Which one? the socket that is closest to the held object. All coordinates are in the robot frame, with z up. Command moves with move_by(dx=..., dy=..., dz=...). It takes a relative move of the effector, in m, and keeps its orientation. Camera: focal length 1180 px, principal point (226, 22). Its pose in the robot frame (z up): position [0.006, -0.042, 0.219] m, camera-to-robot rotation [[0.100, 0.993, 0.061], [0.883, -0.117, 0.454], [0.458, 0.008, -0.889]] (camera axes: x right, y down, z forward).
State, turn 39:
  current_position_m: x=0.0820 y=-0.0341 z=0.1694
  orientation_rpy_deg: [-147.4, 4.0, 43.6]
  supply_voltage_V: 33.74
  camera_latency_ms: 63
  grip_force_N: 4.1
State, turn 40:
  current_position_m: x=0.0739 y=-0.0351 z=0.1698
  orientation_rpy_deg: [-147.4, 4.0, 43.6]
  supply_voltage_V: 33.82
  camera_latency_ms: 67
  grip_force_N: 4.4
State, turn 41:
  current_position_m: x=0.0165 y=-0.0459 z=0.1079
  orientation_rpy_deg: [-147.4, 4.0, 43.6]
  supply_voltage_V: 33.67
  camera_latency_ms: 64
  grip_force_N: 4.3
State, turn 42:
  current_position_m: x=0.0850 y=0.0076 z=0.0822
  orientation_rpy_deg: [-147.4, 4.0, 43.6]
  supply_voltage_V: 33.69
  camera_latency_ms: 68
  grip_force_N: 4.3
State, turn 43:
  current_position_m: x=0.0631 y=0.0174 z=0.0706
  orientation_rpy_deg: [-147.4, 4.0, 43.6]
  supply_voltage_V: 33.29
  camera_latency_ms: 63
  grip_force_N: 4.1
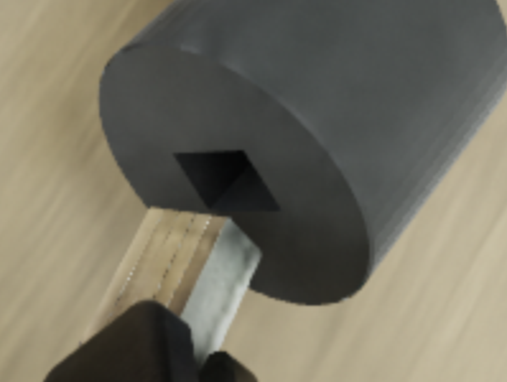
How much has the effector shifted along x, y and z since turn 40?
x=-0.0108 y=0.0525 z=-0.0992

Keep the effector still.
move_by(dx=0.0000, dy=0.0000, dz=0.0000)

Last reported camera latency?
63 ms
